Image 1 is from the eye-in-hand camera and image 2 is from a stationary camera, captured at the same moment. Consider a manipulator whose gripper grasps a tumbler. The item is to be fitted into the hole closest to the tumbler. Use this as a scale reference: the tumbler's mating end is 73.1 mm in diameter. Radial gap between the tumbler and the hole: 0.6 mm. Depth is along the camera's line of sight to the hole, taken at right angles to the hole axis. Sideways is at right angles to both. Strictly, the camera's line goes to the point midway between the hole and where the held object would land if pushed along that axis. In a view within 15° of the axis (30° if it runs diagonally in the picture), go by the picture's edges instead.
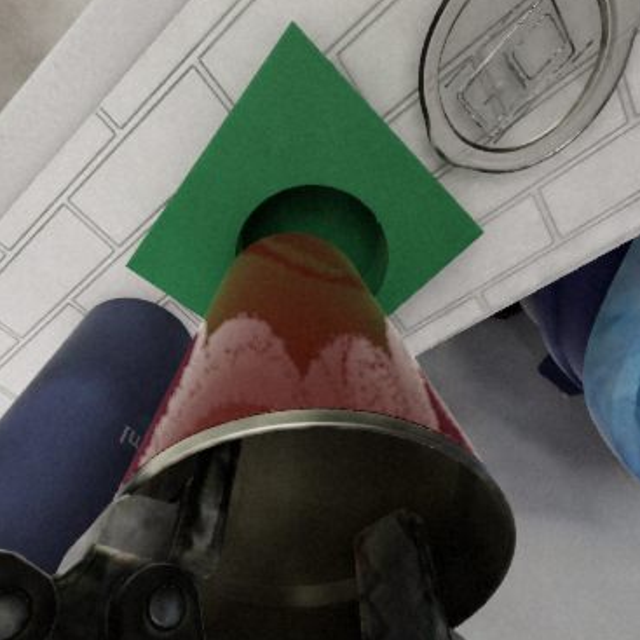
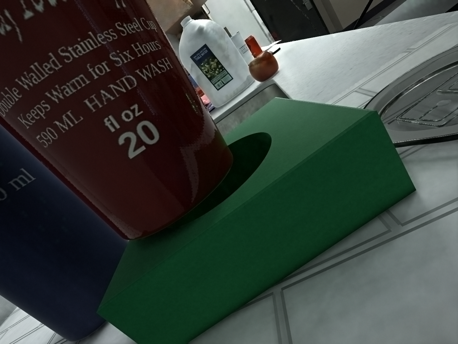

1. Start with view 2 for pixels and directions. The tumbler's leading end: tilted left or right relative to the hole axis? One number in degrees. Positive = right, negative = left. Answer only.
-5
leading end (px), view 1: (292, 300)
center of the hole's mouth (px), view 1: (311, 264)
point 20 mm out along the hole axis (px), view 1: (312, 282)
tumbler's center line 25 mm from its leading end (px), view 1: (293, 324)
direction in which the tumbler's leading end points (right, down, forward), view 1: [-0.05, -0.52, 0.85]
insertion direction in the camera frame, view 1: [-0.01, -0.58, 0.82]
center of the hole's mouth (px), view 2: (213, 175)
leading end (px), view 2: (179, 192)
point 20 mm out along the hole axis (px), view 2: (189, 147)
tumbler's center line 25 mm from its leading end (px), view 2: (149, 154)
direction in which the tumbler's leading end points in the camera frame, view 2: [0.53, 0.79, 0.31]
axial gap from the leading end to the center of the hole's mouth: 4.8 mm
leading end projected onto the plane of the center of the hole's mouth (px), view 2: (185, 199)
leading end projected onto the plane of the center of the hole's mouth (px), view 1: (292, 296)
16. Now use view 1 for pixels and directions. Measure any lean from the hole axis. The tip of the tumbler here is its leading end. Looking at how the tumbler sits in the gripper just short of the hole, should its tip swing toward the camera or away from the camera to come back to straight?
Its tip should swing 4° toward the camera.
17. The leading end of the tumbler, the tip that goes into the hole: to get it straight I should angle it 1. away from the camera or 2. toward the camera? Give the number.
2
